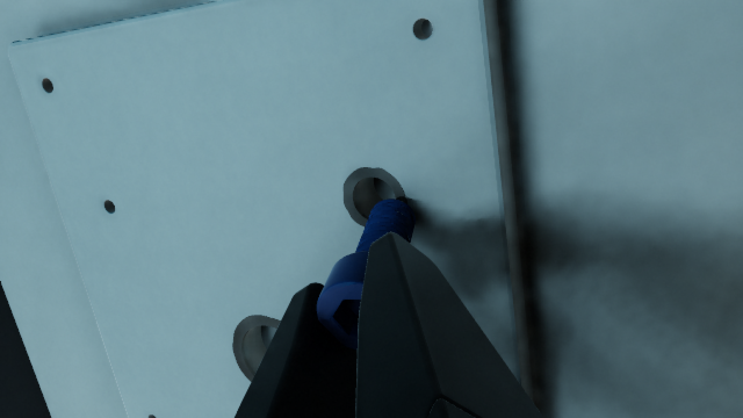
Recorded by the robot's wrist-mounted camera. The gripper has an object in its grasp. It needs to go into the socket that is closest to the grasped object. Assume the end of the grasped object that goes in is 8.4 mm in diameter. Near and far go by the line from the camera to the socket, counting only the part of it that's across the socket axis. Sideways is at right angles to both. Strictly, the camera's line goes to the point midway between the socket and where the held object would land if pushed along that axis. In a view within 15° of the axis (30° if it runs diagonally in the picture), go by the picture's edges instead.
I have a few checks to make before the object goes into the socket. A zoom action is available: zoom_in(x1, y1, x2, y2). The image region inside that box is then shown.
zoom_in(310, 110, 490, 290)
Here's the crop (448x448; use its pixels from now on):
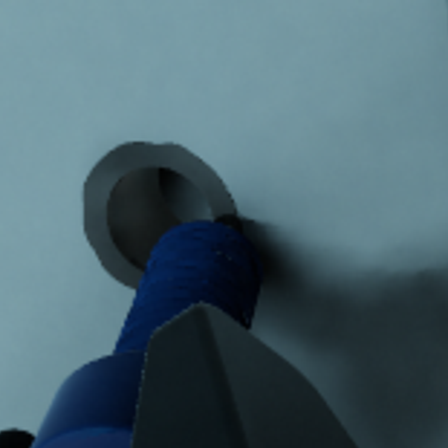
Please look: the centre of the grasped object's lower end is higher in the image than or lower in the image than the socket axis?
Lower
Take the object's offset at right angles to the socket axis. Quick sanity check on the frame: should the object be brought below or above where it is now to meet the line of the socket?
Above
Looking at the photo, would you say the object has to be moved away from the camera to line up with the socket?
Yes
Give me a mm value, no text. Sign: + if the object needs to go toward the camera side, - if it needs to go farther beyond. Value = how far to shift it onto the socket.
-2
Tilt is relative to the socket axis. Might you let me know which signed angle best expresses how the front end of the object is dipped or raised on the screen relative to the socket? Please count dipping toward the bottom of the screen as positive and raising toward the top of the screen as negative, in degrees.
-14°
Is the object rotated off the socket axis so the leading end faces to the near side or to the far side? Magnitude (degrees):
Far side, 2°
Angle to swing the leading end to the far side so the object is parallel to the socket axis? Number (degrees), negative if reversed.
-2
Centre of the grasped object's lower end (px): (207, 266)
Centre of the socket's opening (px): (159, 222)
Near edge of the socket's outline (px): (198, 187)
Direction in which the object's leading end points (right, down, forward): [0.21, -0.48, 0.85]
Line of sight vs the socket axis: 31°
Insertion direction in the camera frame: [0.40, -0.34, 0.85]
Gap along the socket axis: 2 mm
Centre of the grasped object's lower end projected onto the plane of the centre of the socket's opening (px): (217, 257)
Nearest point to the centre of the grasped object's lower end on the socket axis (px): (148, 231)
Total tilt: 14°
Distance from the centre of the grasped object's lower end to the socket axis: 5 mm
